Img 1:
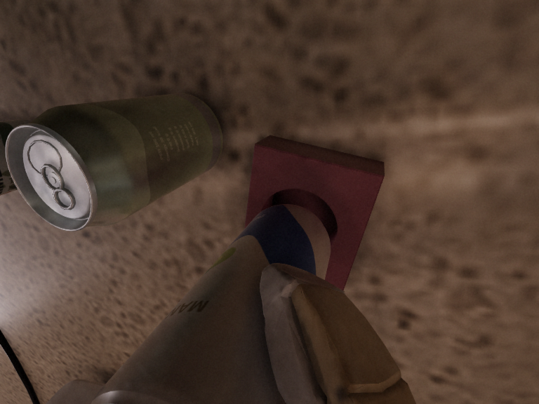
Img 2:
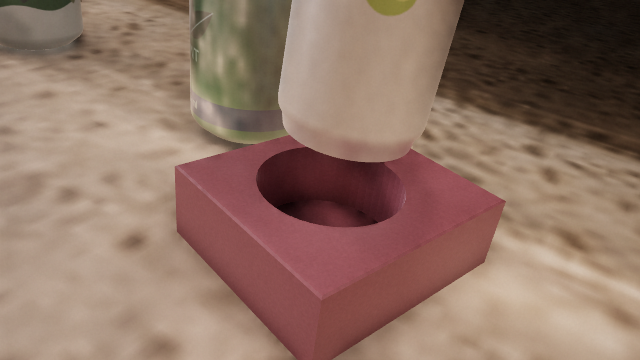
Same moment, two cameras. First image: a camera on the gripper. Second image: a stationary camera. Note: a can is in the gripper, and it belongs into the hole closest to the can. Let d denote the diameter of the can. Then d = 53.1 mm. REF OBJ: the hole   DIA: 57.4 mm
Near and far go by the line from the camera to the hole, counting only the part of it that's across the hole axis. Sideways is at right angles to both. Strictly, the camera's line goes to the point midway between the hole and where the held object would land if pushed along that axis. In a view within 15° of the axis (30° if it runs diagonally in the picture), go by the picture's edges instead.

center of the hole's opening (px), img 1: (297, 225)
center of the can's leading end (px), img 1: (291, 237)
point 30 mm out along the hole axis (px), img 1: (285, 247)
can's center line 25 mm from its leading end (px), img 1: (281, 257)
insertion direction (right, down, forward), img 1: [0.34, -0.39, 0.85]
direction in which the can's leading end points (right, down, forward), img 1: [0.30, -0.34, 0.89]
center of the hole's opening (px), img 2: (331, 182)
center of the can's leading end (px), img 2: (346, 131)
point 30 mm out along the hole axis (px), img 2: (342, 110)
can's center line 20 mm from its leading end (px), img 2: (358, 79)
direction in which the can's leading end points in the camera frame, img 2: [-0.18, 0.85, 0.49]
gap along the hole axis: 21.3 mm
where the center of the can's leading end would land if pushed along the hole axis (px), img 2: (339, 181)
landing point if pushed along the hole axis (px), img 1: (299, 222)
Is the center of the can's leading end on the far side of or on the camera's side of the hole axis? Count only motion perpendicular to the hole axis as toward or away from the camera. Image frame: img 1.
camera's side
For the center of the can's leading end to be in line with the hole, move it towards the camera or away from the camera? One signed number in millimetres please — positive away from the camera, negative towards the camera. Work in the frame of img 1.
3.1
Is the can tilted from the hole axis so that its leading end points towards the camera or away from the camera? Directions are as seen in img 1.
away
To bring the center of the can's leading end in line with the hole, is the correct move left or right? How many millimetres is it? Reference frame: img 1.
0.4 mm left
